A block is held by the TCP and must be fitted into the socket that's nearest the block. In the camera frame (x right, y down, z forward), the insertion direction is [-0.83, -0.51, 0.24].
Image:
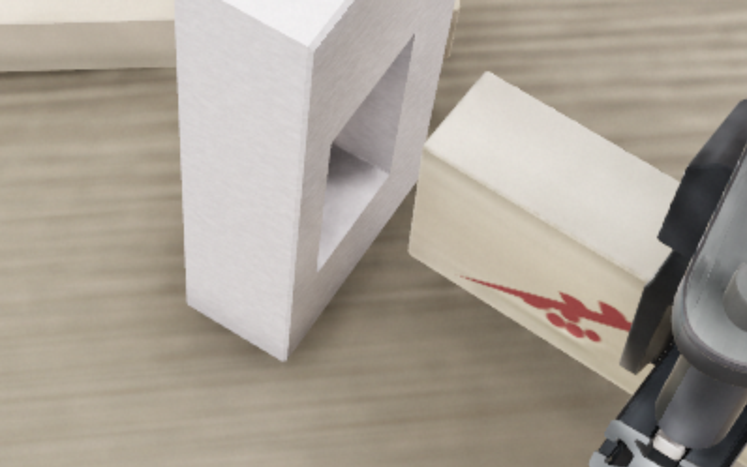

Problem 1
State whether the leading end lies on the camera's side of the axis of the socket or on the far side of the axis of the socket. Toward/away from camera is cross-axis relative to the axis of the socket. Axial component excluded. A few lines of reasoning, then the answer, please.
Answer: Leading end at [443, 165], socket at [362, 160]
Gap along the axis ≈ 8.9 mm
Pushed straight in, it lands at [388, 135]
Its miss has a component of 10.3 px away from the camera
Scale that way ≈ 1.61 px/mm
Offset = 10.3 / 1.61 = 6.4 mm
Answer: far side
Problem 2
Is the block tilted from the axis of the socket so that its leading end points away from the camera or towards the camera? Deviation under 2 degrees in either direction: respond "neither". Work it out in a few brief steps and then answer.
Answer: If it were straight, the block would be seen about 80° from end-on
It's seen about 76° from end-on
Its back end leans 80 - 76 = 4° towards the camera, so its leading end points away from the camera
Answer: away
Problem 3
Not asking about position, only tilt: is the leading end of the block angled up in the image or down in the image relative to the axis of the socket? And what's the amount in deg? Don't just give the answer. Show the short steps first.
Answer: Leading end at [443, 165]
30 mm back along its center line: [632, 280]
If it were straight, that would be at [638, 272]
The difference has a component of 9.5 px down in the image
At about 7.66 px/mm, that's 9.5 / 7.66 = 1.2 mm
Its back end leans asin(1.2 / 30) = 2° that way, so its leading end points up in the image
Answer: up, 2 degrees
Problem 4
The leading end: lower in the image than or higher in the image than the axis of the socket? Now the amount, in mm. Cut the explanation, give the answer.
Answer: higher, 4.6 mm
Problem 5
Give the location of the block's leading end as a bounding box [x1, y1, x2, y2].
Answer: [405, 68, 485, 254]
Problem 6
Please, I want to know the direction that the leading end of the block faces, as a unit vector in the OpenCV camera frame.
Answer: [-0.79, -0.54, 0.29]
